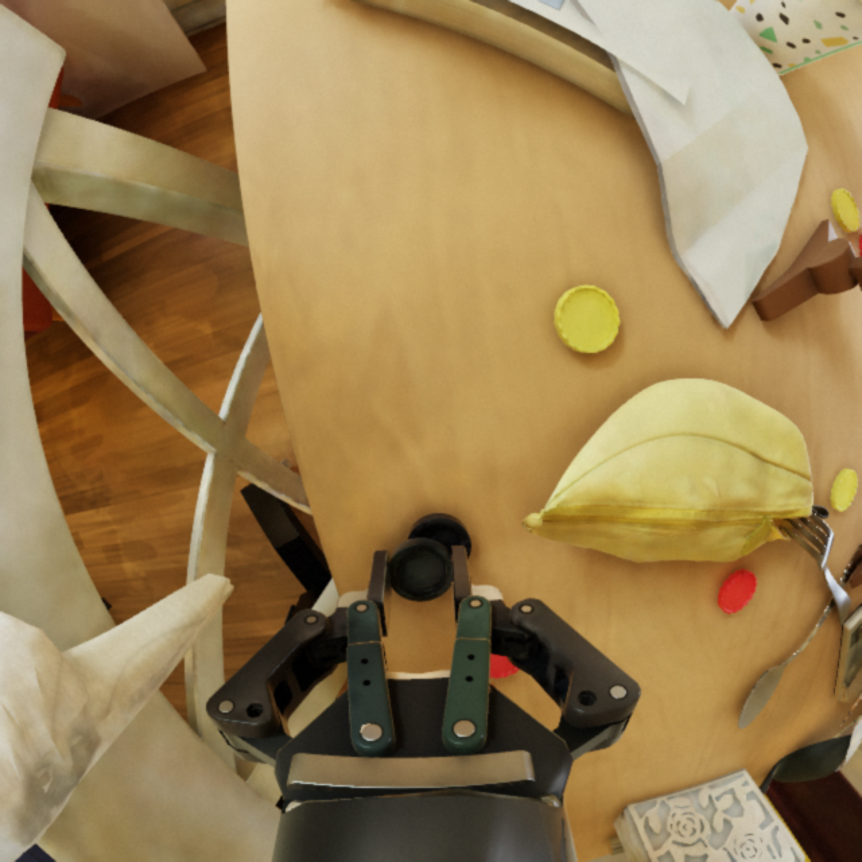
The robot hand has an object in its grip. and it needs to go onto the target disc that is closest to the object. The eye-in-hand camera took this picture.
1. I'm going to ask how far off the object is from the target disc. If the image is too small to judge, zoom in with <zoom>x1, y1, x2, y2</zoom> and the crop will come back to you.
<zoom>330, 460, 500, 630</zoom>
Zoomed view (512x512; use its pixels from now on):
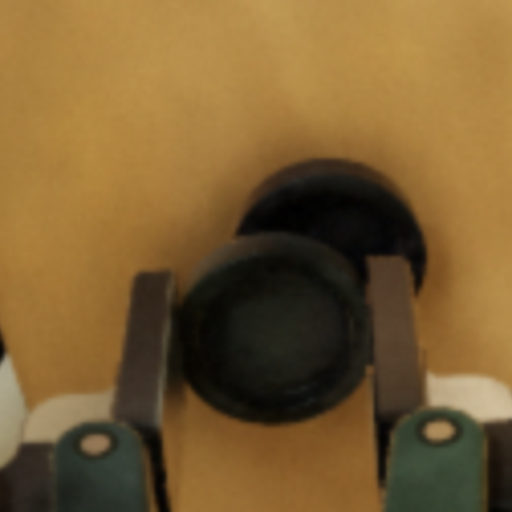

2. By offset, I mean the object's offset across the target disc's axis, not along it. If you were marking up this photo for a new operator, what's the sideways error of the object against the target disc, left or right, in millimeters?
Left, 9.3 mm

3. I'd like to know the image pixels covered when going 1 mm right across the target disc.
6.3

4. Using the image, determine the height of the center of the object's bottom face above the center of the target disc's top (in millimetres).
3.1

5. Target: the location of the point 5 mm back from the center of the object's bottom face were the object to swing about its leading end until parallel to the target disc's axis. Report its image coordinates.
(274, 335)

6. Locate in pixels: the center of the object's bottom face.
(273, 320)

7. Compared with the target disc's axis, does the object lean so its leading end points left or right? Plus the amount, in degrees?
0.8 degrees left

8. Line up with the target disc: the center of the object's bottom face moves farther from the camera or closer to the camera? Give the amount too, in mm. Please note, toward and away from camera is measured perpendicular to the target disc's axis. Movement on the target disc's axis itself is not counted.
7.6 mm closer

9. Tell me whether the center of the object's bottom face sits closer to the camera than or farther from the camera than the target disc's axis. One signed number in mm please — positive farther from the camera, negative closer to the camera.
7.6

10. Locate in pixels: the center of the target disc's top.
(328, 265)

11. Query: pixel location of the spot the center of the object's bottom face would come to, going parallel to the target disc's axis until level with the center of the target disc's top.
(273, 310)
